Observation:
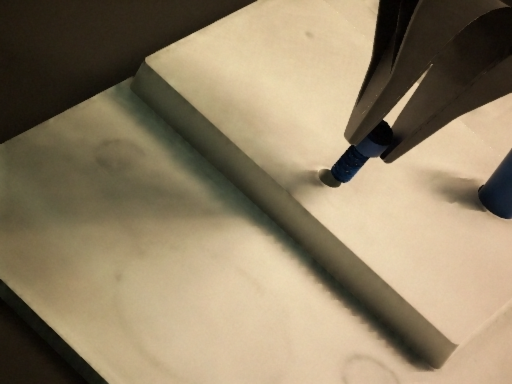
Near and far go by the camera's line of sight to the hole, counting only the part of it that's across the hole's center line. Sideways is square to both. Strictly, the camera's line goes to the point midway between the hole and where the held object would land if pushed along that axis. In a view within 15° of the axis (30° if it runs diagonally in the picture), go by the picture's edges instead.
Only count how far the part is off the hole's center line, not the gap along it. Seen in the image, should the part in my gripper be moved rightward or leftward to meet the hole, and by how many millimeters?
Leftward, 2 mm

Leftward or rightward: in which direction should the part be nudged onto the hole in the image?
Leftward

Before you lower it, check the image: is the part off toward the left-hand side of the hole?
No

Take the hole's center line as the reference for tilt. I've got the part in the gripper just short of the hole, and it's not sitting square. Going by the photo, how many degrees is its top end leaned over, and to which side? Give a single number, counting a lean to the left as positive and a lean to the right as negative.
-4.7°

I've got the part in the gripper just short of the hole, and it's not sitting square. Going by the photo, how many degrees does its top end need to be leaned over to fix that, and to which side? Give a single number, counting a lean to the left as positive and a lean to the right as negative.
4.7°

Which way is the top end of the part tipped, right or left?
It's tipped right.

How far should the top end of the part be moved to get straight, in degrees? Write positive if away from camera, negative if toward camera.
+9.0°

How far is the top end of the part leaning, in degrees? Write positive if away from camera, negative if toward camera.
-9.0°

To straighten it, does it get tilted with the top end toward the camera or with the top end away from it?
Top away
